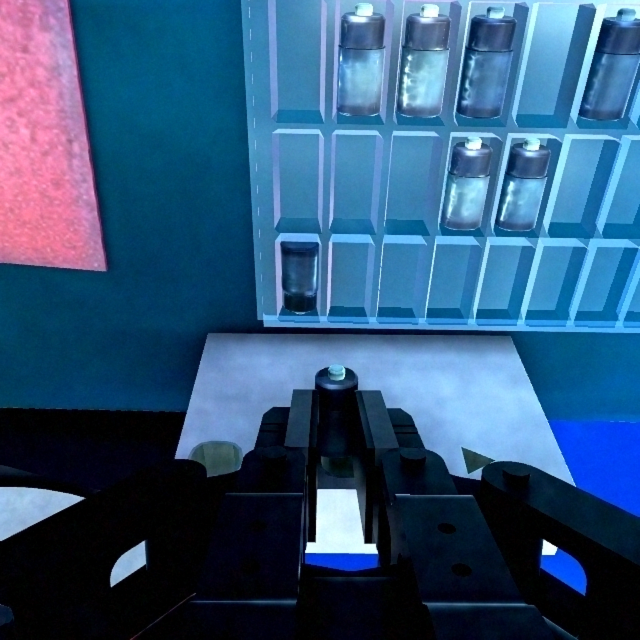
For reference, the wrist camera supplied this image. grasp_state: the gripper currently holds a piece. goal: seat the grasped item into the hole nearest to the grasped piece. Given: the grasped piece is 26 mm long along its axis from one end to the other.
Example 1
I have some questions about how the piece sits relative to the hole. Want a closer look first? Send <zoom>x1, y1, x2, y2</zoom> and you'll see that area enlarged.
<zoom>210, 320, 390, 500</zoom>
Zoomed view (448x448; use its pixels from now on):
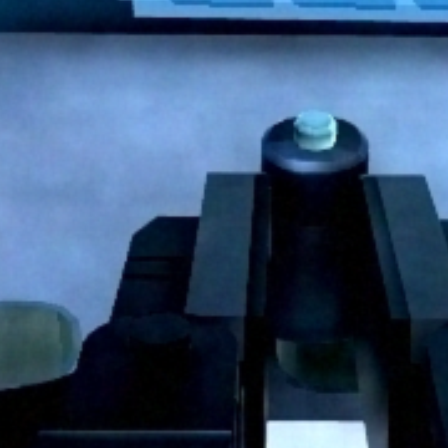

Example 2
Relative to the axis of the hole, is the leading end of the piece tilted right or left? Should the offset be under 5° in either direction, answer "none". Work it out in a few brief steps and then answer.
Leading end at (310, 315)
20 mm back along its center line: (314, 170)
If it were straight, that would be at (315, 182)
The difference has a component of 1.3 px left
At about 9.49 px/mm, that's 1.3 / 9.49 = 0.1 mm
Its rear end leans asin(0.1 / 20) = 0° that way
=> none

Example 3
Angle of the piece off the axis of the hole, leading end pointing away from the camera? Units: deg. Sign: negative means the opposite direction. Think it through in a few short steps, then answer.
If it were straight, the piece would be seen about 43° from end-on
It's seen about 49° from end-on
Its rear end leans 49 - 43 = 6° away from the camera, so its leading end points towards the camera
=> -6

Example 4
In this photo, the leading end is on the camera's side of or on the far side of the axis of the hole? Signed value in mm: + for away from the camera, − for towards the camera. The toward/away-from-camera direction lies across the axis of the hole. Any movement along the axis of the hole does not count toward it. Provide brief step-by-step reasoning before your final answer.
Leading end at (310, 315), hole at (336, 346)
Gap along the axis ≈ 3.1 mm
Pushed straight in, it lands at (310, 334)
Its miss has a component of 10.7 px away from the camera
Scale that way ≈ 6.7 px/mm
Offset = 10.7 / 6.7 = 1.6 mm
=> 1.6

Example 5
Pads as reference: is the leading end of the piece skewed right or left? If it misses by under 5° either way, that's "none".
none

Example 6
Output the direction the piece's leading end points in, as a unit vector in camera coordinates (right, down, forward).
[-0.01, 0.87, 0.49]

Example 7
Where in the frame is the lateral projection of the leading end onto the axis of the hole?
(337, 327)
